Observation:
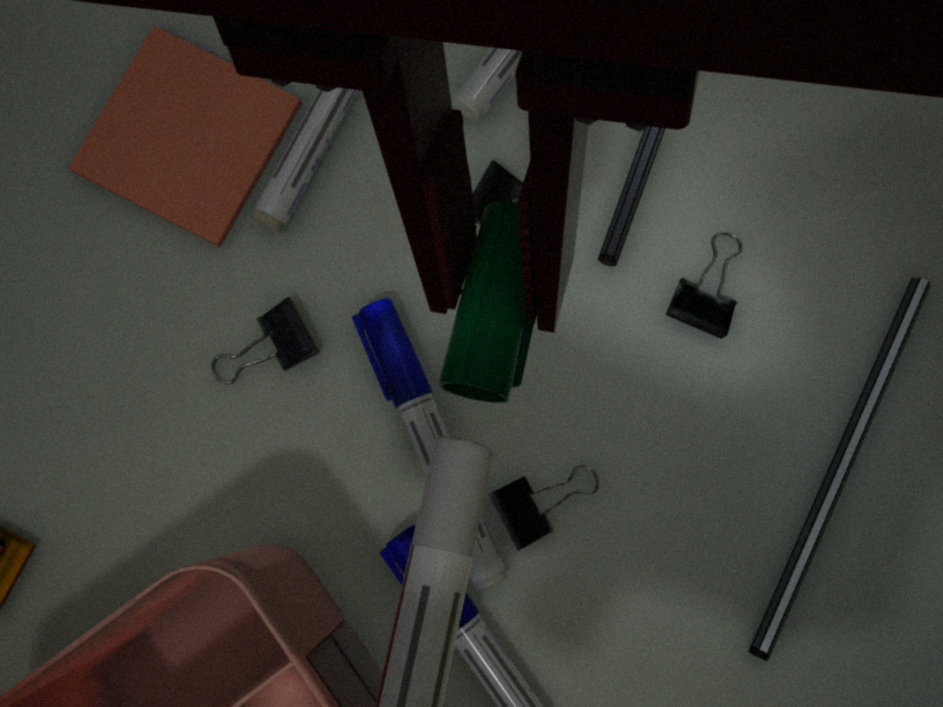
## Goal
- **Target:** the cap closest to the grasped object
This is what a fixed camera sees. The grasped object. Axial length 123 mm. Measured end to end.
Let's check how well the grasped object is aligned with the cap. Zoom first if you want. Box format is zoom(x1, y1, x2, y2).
zoom(200, 310, 580, 690)
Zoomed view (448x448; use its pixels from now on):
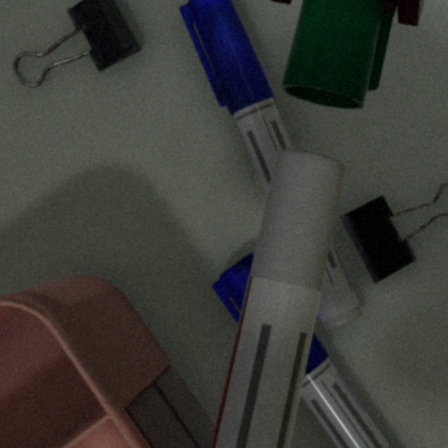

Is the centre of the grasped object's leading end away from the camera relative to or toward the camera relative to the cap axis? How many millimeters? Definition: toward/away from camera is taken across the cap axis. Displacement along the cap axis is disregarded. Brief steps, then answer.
Leading end at (312, 156), cap at (322, 97)
Gap along the axis ≈ 11.2 mm
Pushed straight in, it lands at (324, 99)
Its miss has a component of 2.0 px away from the camera
Scale that way ≈ 1.02 px/mm
Offset = 2.0 / 1.02 = 2.0 mm
=> Away, 2.0 mm

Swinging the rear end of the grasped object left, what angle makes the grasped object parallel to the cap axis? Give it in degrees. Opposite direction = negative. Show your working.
Leading end at (312, 156)
50 mm back along its center line: (253, 430)
If it were straight, that would be at (250, 430)
The difference has a component of 3.3 px right
At about 5.63 px/mm, that's 3.3 / 5.63 = 0.6 mm
Its rear end leans asin(0.6 / 50) = 1° that way, so its leading end points left
=> 1
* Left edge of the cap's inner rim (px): (285, 89)
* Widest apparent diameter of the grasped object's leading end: 71 px
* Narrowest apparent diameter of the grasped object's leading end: 10 px
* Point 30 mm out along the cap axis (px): (286, 254)
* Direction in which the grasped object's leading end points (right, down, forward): [0.21, -0.95, 0.24]
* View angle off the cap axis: 79°
